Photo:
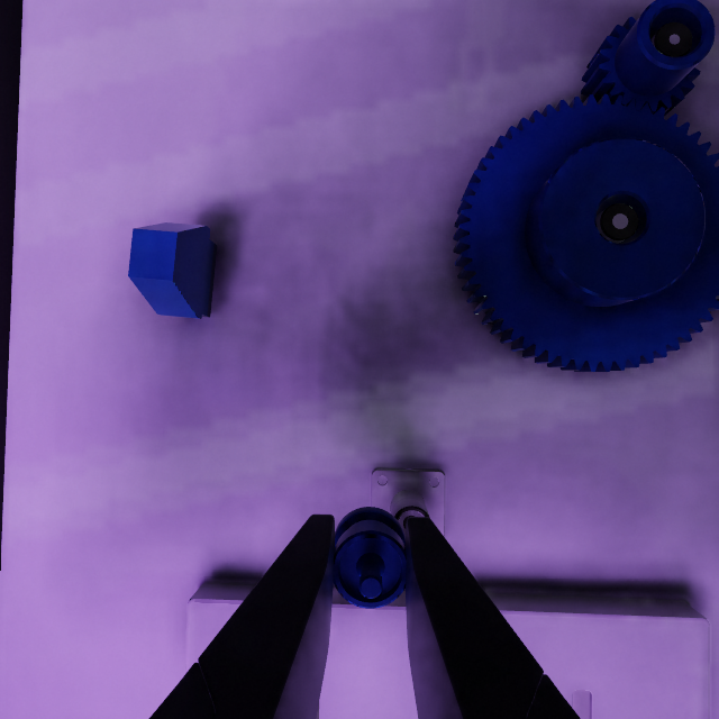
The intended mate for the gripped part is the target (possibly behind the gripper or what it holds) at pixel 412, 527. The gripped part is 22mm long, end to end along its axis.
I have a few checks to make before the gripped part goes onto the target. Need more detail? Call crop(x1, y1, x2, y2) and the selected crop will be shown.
crop(280, 450, 480, 650)
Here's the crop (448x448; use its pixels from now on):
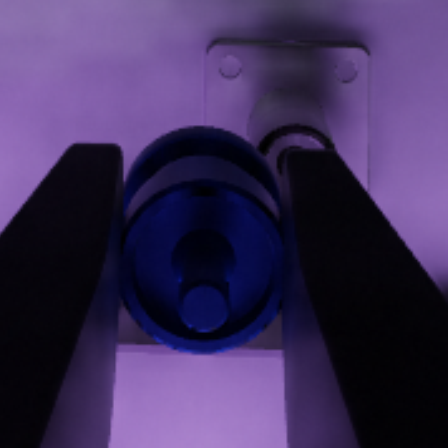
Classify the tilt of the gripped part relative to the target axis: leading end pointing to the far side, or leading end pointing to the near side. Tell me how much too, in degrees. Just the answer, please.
far side, 0.1°
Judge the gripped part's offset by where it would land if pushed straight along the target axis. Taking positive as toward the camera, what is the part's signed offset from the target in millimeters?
-1.5 mm
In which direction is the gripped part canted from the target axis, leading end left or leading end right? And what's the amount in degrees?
left, 1.8°
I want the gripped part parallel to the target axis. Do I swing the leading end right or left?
right
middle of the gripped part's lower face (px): (200, 203)
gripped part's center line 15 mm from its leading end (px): (203, 268)
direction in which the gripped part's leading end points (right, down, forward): [0.01, 0.03, 1.00]
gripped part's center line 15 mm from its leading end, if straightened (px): (197, 269)
